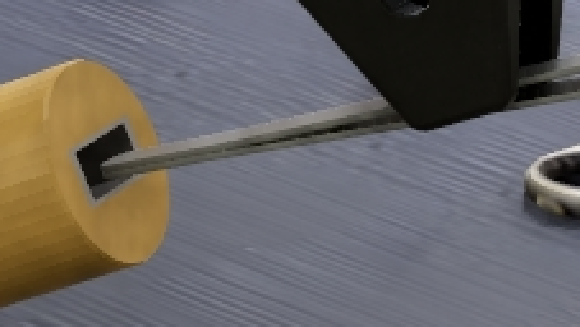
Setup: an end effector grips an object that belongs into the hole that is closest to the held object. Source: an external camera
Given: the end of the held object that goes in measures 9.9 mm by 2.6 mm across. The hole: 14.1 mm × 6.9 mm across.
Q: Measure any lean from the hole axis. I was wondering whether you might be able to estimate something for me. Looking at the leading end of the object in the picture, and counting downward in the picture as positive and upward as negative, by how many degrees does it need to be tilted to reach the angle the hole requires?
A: +6.1°
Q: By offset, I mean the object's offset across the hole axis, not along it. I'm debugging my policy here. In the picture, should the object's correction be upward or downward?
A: Upward
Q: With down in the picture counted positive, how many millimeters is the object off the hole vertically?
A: 1 mm
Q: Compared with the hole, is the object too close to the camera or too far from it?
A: Too close
